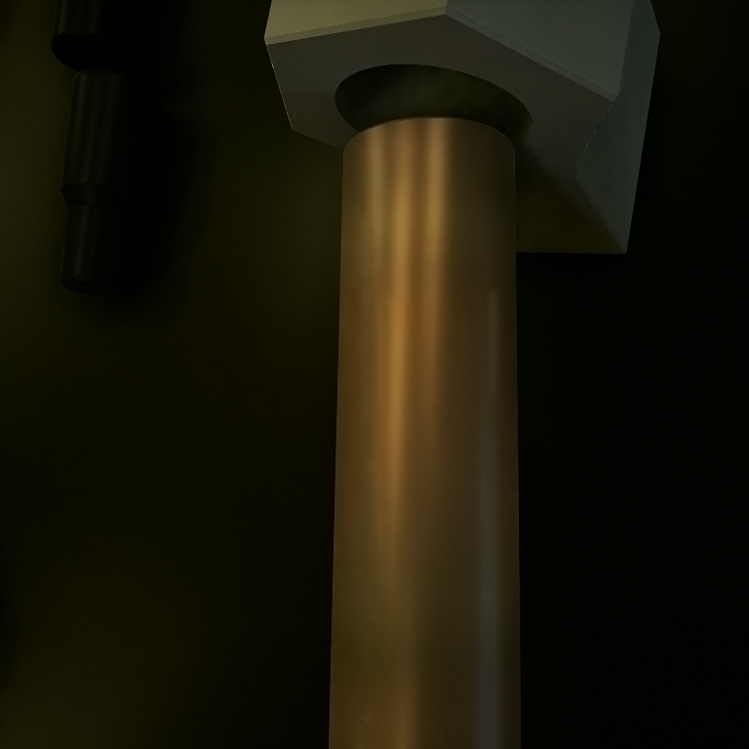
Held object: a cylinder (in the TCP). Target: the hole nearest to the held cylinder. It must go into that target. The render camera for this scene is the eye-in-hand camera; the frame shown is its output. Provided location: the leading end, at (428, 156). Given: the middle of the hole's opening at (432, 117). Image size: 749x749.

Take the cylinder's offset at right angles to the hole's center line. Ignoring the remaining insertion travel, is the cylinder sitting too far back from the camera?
Yes.
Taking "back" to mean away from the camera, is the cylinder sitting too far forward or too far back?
too far back
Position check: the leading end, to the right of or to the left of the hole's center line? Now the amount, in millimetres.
Right, 0.4 mm
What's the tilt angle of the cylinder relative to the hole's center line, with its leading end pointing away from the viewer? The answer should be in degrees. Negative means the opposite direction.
3
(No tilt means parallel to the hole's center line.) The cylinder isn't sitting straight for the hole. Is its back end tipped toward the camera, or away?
Toward
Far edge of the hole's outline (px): (425, 156)
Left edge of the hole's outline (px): (334, 100)
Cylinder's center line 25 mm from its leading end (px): (427, 346)
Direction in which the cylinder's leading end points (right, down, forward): [0.02, -0.99, 0.15]
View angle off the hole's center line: 65 deg
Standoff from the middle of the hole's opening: 3.3 mm
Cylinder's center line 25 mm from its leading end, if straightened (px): (393, 345)
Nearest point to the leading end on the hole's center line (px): (428, 143)
